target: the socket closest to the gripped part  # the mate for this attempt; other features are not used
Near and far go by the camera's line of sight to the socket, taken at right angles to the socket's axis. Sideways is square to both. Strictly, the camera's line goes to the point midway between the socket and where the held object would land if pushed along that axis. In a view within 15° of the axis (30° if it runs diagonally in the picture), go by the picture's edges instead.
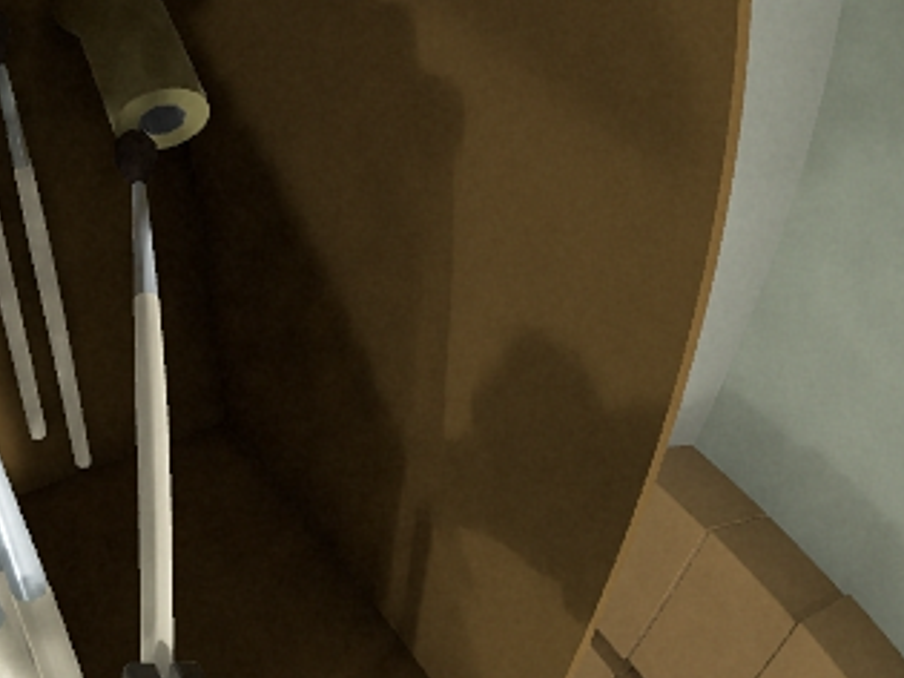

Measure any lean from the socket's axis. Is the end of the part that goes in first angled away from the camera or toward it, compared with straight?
away
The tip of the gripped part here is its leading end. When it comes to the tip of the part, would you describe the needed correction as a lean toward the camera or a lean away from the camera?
Toward
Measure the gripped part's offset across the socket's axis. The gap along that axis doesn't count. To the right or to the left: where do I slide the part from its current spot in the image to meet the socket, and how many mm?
To the right, 9.2 mm
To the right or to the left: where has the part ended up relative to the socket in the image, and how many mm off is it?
To the left, 9.2 mm
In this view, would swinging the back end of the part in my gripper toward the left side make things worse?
Yes
